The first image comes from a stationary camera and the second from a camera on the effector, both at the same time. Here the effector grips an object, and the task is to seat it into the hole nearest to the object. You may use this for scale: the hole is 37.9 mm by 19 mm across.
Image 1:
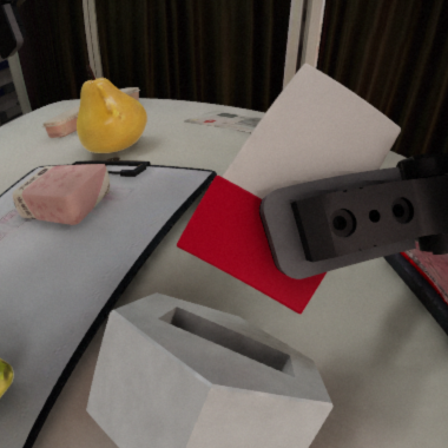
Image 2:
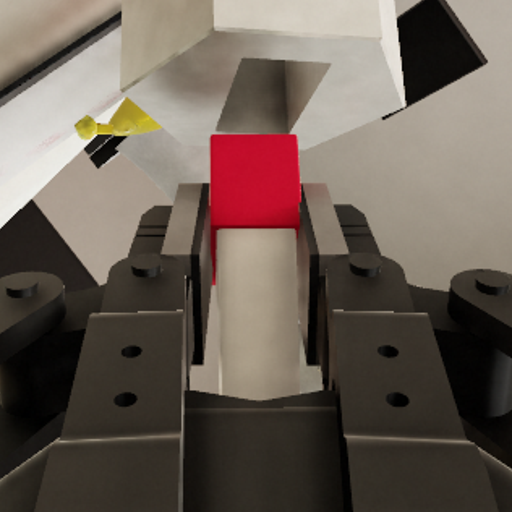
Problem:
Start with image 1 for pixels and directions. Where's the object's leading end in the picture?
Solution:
[238, 277]
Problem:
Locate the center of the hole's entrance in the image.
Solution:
[230, 338]
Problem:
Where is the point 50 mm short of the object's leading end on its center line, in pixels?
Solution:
[327, 132]
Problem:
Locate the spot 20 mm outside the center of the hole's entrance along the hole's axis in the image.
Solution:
[259, 271]
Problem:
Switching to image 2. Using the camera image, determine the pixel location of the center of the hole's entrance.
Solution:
[267, 100]
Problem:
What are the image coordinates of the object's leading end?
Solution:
[249, 173]
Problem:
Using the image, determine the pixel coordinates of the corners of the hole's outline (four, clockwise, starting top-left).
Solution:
[241, 57], [332, 63], [288, 135], [214, 131]
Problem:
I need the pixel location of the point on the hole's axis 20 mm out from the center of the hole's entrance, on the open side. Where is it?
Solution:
[271, 183]
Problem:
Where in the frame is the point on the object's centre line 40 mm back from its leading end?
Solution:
[254, 349]
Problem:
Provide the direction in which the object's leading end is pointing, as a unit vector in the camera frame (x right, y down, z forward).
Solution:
[-0.02, -0.90, 0.43]
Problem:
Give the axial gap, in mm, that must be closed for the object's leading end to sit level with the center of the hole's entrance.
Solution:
16.1 mm
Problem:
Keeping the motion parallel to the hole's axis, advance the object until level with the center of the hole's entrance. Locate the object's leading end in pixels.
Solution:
[247, 108]
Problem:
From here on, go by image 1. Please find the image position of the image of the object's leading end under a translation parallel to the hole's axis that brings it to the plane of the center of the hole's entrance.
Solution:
[216, 328]
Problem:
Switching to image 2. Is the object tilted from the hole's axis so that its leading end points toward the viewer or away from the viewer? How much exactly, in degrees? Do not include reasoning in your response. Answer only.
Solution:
away, 7°
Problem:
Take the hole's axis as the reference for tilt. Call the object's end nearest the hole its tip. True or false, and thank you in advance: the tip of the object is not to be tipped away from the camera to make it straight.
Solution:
True
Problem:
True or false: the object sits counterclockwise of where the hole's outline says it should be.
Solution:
True.
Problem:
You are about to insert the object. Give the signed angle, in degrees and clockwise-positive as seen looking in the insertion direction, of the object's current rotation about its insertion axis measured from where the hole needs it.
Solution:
-8°
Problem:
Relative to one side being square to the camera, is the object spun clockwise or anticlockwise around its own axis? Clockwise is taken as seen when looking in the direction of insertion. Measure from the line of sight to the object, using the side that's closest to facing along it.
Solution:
clockwise
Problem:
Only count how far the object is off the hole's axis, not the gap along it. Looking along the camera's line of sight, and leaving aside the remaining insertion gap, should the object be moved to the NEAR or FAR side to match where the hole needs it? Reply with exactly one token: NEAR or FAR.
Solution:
NEAR
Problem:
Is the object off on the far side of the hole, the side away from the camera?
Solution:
Yes
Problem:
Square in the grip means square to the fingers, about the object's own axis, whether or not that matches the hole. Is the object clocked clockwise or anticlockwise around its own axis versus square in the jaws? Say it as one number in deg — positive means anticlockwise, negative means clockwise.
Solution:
-3
